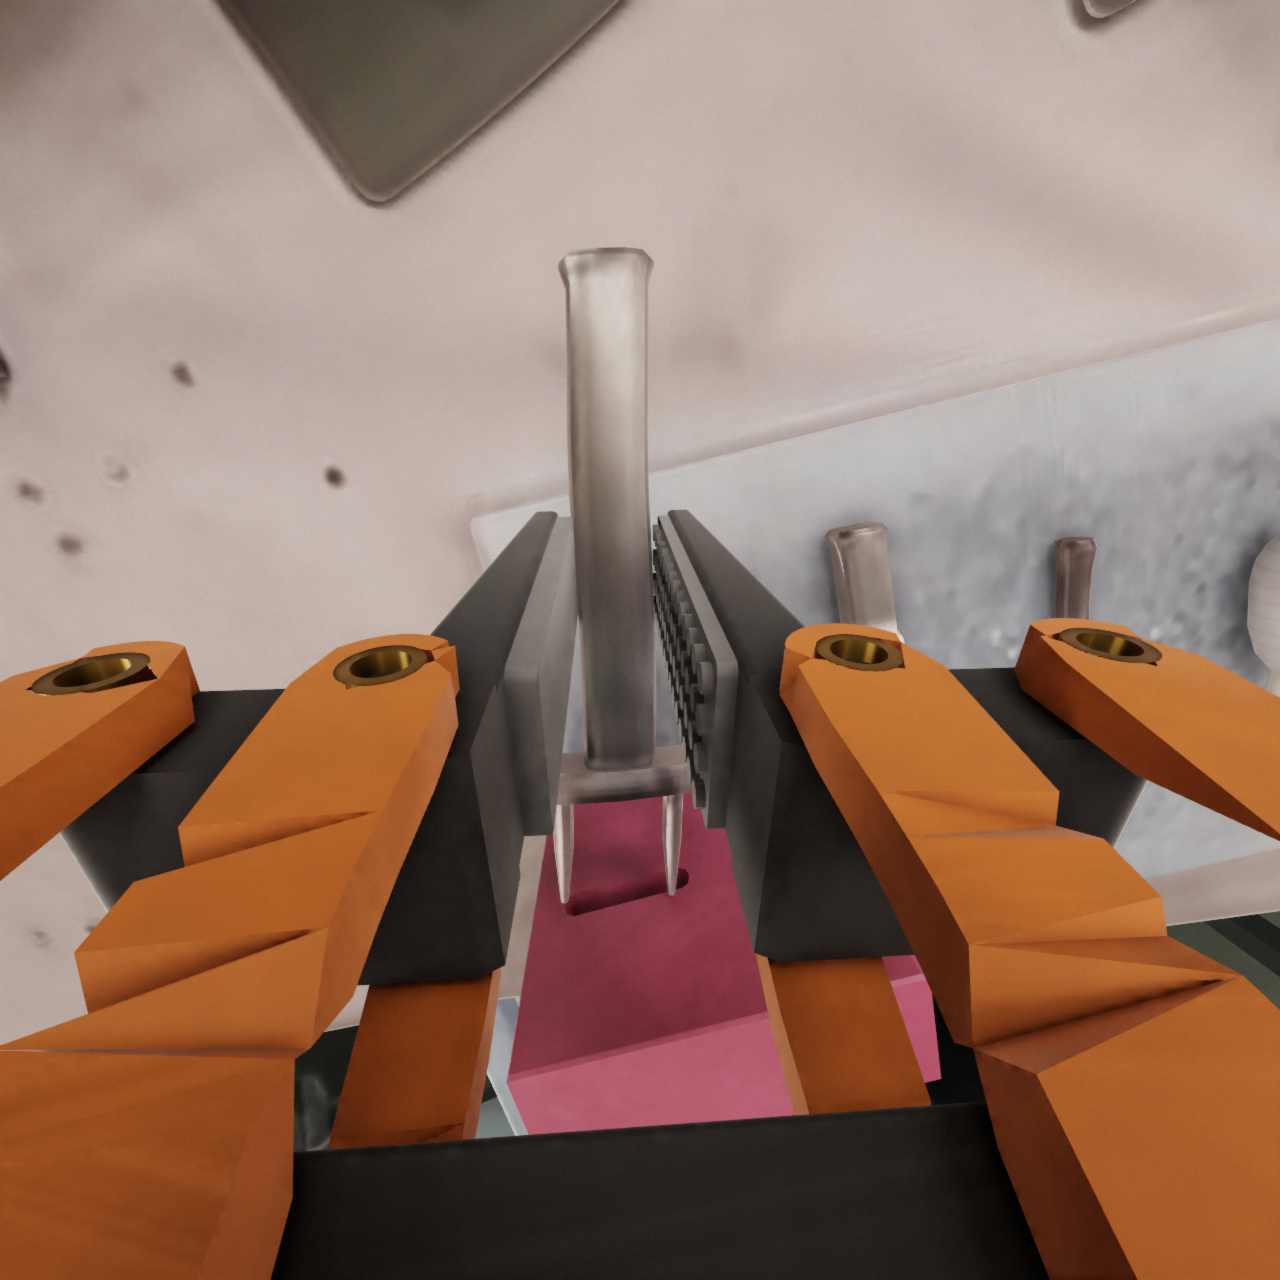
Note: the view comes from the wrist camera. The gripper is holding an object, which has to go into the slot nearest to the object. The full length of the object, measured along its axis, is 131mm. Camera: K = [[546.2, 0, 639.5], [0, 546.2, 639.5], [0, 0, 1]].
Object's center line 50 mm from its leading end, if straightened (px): (558, 700)
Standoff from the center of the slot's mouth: 3 mm
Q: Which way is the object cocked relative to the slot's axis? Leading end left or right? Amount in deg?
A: Left, 13°
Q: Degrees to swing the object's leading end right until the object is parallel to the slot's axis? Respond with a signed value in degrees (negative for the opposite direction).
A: 13
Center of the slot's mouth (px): (626, 891)
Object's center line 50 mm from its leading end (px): (611, 686)
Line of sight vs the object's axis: 54°
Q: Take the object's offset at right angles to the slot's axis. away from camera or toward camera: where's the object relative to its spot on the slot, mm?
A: toward camera, 5 mm
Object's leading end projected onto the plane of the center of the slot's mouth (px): (621, 908)
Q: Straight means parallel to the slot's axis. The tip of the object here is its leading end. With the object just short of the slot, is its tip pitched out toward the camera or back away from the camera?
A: Out toward the camera
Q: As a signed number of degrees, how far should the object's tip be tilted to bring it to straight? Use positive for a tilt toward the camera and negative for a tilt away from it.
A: -3°
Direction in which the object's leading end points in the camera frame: [0.02, 0.98, 0.20]
